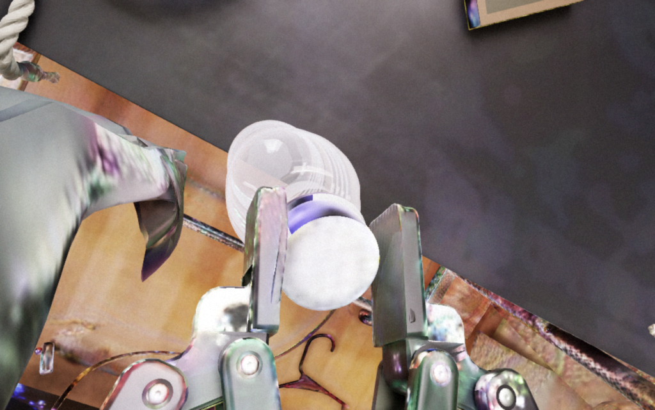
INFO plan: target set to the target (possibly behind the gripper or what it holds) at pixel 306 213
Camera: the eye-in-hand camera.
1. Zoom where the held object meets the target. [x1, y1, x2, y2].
[210, 150, 390, 330]
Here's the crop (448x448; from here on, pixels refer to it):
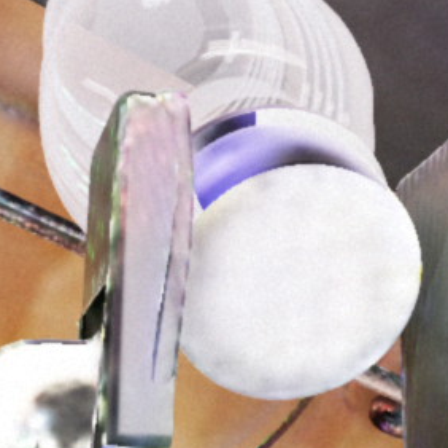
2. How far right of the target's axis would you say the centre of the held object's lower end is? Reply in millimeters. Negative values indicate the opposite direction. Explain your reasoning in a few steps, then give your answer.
Leading end at [264, 223], target at [239, 158]
Gap along the axis ≈ 40.4 mm
Pushed straight on, it lands at [219, 155]
Its miss has a component of 19.6 px left
Scale that way ≈ 6.18 px/mm
Offset = 19.6 / 6.18 = 3.2 mm
=> -3.2
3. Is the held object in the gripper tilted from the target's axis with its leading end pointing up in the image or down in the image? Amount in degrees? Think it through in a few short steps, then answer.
Leading end at [264, 223]
10 mm back along its center line: [281, 258]
If it were straight, that would be at [279, 246]
The difference has a component of 12.2 px down in the image
At about 8.15 px/mm, that's 12.2 / 8.15 = 1.5 mm
Its back end leans asin(1.5 / 10) = 9° that way, so its leading end points up in the image
=> 9° up
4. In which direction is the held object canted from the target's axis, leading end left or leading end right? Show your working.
Leading end at [264, 223]
10 mm back along its center line: [281, 258]
If it were straight, that would be at [279, 246]
The difference has a component of 2.3 px right
At about 8.33 px/mm, that's 2.3 / 8.33 = 0.3 mm
Its back end leans asin(0.3 / 10) = 2° that way, so its leading end points left
=> left
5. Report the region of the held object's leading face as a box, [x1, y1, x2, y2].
[136, 102, 386, 336]
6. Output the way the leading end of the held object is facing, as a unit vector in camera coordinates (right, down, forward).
[-0.23, -0.34, 0.91]
